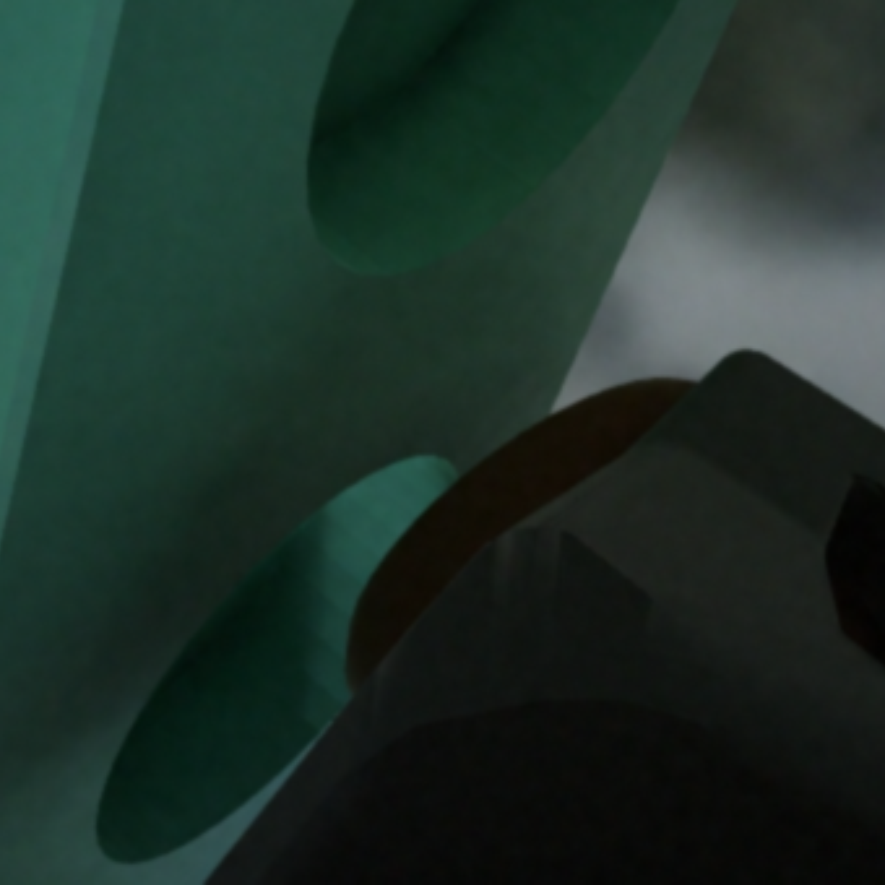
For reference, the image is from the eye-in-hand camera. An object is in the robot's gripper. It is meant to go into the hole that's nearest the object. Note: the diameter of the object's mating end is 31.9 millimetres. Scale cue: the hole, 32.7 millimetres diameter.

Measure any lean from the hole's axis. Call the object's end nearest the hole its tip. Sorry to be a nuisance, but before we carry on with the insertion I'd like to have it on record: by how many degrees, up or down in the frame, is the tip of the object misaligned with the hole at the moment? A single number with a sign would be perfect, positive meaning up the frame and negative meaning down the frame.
+13.1°
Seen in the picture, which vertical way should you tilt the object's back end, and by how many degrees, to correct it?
Up, 13.1°
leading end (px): (531,529)
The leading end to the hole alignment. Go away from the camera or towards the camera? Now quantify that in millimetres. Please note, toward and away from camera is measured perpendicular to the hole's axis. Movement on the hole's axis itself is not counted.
towards, 1 mm
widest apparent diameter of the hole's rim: 519 px
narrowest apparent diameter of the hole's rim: 161 px
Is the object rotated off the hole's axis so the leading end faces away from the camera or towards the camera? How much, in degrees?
away, 5.6 deg
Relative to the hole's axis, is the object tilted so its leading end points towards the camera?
no
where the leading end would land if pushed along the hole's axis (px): (456,470)
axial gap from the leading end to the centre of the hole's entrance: 7 mm
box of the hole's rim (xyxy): [96, 457, 459, 862]
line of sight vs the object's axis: 69.1 deg
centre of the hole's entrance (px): (289,661)
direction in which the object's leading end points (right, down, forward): [-0.58, -0.71, 0.40]
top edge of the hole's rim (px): (452,465)
